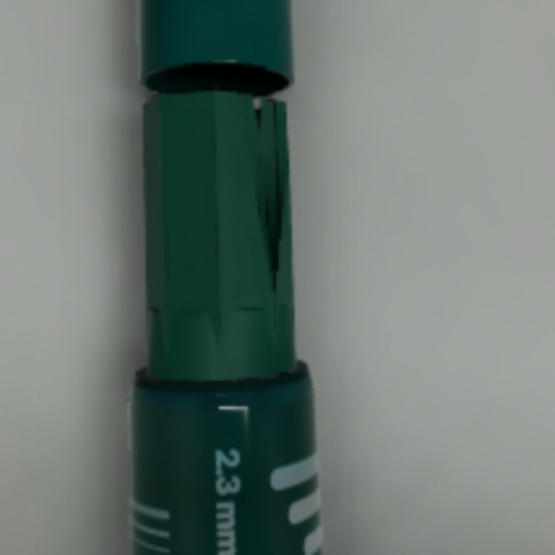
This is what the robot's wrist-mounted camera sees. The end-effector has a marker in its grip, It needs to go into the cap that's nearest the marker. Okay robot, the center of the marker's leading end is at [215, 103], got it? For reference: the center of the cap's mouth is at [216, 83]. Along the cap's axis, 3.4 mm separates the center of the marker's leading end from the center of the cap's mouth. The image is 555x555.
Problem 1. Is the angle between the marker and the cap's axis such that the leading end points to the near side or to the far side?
Near side
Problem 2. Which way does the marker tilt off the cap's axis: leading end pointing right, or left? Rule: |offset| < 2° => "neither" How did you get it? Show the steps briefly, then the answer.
Leading end at [215, 103]
30 mm back along its center line: [223, 381]
If it were straight, that would be at [221, 384]
The difference has a component of 2.0 px right
At about 9.5 px/mm, that's 2.0 / 9.5 = 0.2 mm
Its rear end leans asin(0.2 / 30) = 0° that way
=> neither
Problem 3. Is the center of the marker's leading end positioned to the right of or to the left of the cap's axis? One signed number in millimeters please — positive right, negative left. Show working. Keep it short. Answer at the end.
Leading end at [215, 103], cap at [216, 83]
Gap along the axis ≈ 3.4 mm
Pushed straight in, it lands at [214, 72]
Its miss has a component of 1.6 px left
Scale that way ≈ 8.97 px/mm
Offset = 1.6 / 8.97 = 0.2 mm
=> -0.2
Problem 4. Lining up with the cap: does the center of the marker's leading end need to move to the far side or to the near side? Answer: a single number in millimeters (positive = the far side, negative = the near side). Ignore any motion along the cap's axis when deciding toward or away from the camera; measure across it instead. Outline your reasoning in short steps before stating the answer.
Leading end at [215, 103], cap at [216, 83]
Gap along the axis ≈ 3.4 mm
Pushed straight in, it lands at [214, 72]
Its miss has a component of 10.4 px to the near side
Scale that way ≈ 2.19 px/mm
Offset = 10.4 / 2.19 = 4.7 mm
=> +4.7
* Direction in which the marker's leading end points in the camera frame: [-0.03, -1.00, 0.06]
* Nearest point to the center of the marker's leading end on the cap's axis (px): [217, 112]
